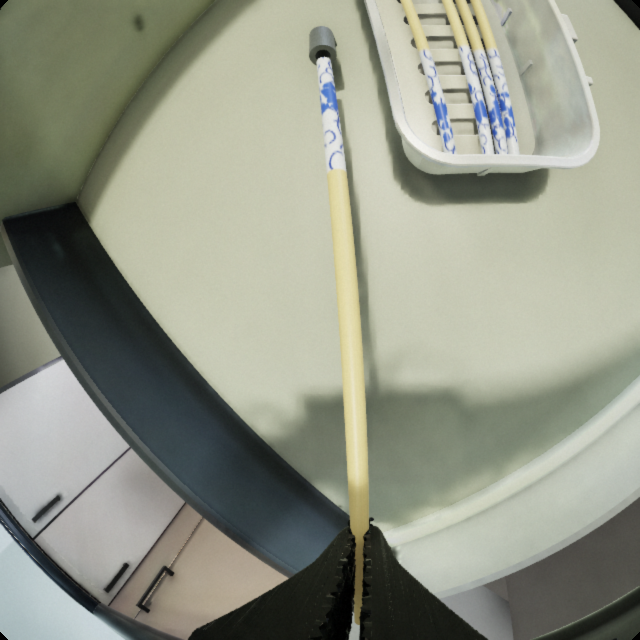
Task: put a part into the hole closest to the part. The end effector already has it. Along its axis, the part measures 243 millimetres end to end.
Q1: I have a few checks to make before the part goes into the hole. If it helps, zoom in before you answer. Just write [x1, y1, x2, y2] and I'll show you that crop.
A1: [270, 0, 370, 100]
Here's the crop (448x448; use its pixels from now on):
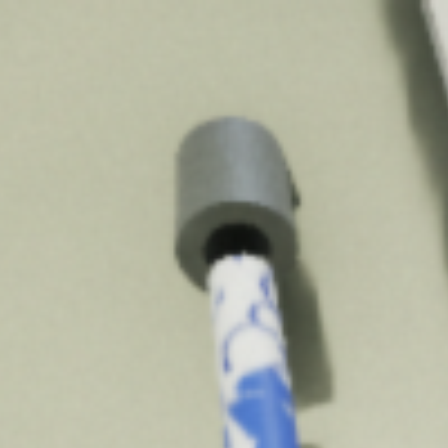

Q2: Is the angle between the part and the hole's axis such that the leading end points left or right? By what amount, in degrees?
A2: Left, 1°

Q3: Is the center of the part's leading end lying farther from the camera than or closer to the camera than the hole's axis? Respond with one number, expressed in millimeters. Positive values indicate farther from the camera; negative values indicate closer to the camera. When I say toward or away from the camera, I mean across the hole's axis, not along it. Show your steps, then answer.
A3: Leading end at (240, 275), hole at (237, 250)
Gap along the axis ≈ 8.6 mm
Pushed straight in, it lands at (238, 248)
Its miss has a component of 2.6 px closer to the camera
Scale that way ≈ 7.17 px/mm
Offset = 2.6 / 7.17 = 0.4 mm
Answer: -0.4

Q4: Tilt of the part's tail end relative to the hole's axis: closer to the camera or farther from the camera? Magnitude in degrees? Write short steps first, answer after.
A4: Leading end at (240, 275)
30 mm back along its center line: (260, 431)
If it were straight, that would be at (250, 395)
The difference has a component of 38.1 px farther from the camera
At about 8.32 px/mm, that's 38.1 / 8.32 = 4.6 mm
Its tail end leans asin(4.6 / 30) = 9° that way, so its leading end points closer to the camera
Answer: Farther, 9°
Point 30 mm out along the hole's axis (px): (246, 359)
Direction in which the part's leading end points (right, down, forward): [-0.06, -0.99, 0.15]
